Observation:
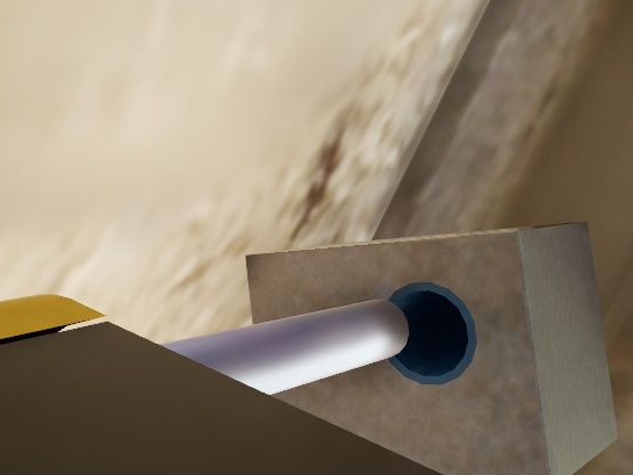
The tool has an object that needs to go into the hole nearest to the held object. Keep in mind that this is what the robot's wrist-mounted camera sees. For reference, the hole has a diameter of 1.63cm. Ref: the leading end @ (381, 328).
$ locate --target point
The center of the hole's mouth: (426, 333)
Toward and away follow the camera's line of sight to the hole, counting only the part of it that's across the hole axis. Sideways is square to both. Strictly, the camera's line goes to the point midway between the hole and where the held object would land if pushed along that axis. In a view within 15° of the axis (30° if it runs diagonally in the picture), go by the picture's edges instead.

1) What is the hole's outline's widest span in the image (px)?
89 px

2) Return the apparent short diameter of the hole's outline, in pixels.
78 px

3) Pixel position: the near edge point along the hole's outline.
(465, 321)

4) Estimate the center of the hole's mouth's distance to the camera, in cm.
21.0 cm

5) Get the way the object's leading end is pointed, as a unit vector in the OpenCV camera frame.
[0.63, 0.02, 0.78]

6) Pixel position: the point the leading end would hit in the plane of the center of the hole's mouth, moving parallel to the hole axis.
(388, 326)

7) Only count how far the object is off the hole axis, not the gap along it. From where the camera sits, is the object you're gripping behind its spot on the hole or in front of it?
Behind

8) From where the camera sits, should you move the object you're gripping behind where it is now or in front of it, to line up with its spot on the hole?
In front

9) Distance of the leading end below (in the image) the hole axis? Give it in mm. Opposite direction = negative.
-3.3

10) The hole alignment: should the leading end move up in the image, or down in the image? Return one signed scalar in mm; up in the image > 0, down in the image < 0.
-3.3
